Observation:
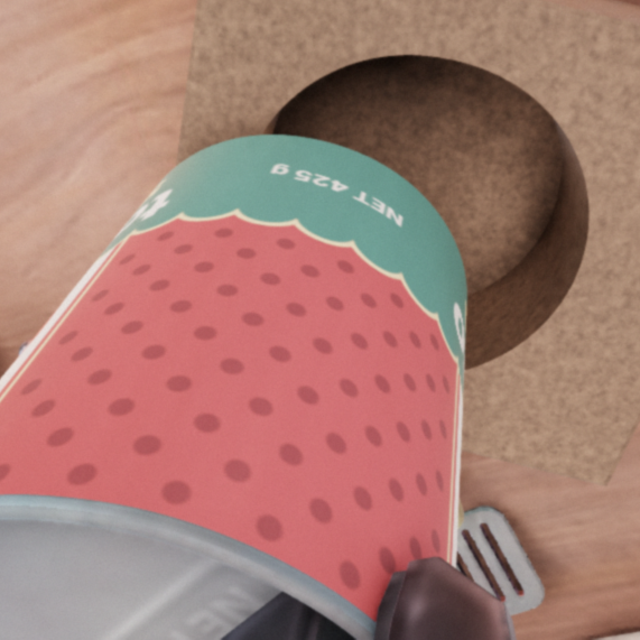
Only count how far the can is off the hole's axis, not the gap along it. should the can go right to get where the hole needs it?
yes
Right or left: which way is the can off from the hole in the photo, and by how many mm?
Left, 18.8 mm
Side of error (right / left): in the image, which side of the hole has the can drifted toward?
Left
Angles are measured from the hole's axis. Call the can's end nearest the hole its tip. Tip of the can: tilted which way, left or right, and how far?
2.2° to the right
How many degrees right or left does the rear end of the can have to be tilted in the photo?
2.2° right.
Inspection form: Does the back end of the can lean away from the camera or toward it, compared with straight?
The back end leans 7.4° away from the camera.
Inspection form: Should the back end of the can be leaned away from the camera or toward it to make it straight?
The back end should be leaned 7.4° toward the camera.
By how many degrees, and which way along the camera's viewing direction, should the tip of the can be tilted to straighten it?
7.4° away from the camera
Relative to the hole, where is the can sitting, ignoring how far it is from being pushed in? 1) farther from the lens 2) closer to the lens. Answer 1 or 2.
1
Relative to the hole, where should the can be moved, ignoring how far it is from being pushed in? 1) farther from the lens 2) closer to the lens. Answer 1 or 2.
2
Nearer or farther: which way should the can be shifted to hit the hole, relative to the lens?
Nearer
